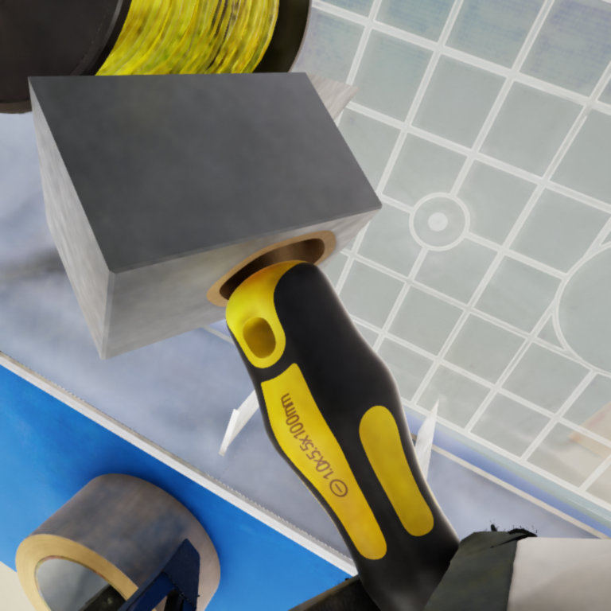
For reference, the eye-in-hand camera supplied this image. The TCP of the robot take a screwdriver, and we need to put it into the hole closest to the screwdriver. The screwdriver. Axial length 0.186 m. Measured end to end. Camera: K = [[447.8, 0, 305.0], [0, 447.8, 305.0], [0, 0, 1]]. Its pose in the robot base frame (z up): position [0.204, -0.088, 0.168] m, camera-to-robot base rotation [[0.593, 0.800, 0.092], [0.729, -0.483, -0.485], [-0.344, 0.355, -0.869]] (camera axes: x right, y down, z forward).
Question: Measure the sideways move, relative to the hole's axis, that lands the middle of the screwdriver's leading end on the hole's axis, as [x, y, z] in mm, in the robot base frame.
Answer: [1.7, -0.7, -4.8]
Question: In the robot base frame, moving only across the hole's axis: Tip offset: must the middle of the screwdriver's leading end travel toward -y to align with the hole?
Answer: Yes
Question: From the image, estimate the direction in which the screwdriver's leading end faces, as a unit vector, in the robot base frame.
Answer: [-0.95, 0.00, -0.32]
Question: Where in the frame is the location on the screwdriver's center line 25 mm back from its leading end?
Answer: (316, 377)
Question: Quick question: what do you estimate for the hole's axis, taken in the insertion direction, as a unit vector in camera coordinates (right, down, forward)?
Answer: [-0.45, -0.87, 0.20]
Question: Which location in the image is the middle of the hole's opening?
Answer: (273, 271)
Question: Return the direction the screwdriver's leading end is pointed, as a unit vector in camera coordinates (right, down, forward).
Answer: [-0.45, -0.87, 0.19]
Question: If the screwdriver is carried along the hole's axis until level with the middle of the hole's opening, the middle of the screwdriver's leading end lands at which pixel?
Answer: (262, 270)
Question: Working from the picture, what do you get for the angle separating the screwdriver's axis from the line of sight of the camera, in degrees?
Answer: 73
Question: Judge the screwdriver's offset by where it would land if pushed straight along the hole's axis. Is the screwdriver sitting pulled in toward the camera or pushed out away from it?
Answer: Pulled in toward the camera, 4.7 mm.
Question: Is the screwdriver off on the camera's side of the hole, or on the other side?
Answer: the camera's side
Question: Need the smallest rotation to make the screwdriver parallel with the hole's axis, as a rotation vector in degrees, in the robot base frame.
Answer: [0, 0, 0]
